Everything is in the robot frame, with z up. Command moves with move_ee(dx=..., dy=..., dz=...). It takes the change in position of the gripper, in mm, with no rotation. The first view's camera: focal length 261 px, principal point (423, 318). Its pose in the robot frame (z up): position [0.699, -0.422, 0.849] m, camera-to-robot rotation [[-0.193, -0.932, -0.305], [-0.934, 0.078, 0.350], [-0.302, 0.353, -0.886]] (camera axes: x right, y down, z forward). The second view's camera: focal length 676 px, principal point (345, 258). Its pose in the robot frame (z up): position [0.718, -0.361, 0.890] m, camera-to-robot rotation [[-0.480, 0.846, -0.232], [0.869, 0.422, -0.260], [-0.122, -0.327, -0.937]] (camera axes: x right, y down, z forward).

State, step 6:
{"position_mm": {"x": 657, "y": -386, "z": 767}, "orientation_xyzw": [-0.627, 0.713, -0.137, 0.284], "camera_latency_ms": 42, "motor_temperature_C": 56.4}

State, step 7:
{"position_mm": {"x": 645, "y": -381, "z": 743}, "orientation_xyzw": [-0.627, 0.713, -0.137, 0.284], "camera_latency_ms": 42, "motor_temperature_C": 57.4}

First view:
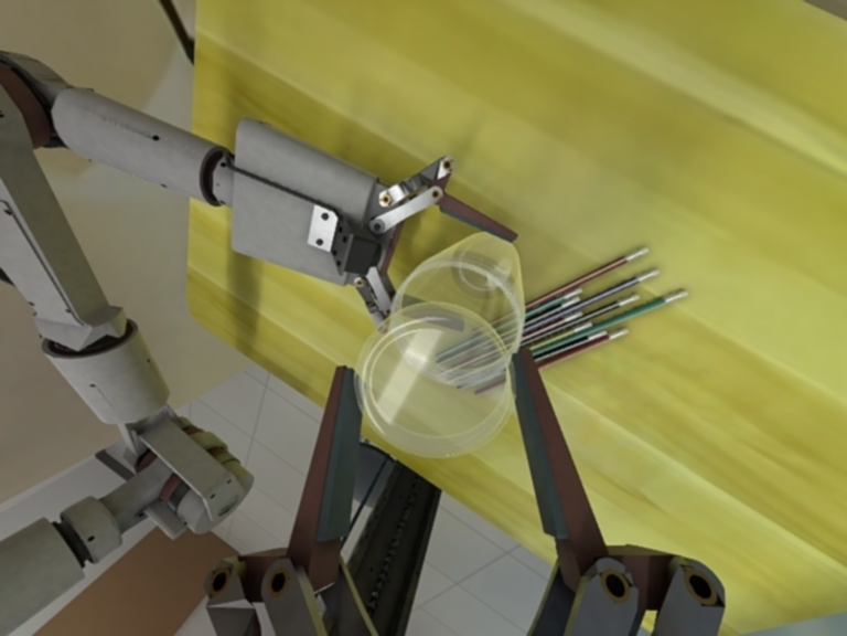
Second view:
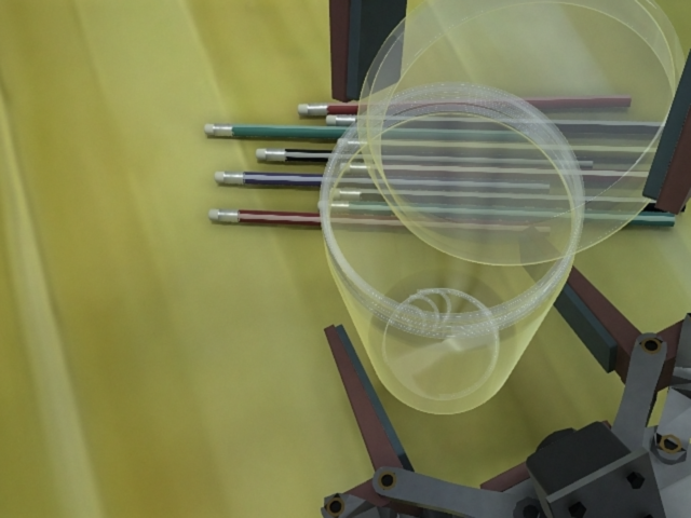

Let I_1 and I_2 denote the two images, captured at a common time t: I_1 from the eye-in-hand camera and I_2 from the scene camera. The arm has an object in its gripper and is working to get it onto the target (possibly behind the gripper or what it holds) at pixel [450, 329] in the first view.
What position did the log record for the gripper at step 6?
{"x": 657, "y": -386, "z": 767}
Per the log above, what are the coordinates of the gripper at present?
{"x": 645, "y": -381, "z": 743}
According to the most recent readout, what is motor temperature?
57.4 C
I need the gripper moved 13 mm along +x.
move_ee(dx=13, dy=0, dz=0)
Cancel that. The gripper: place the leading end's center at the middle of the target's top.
move_ee(dx=18, dy=-8, dz=-12)
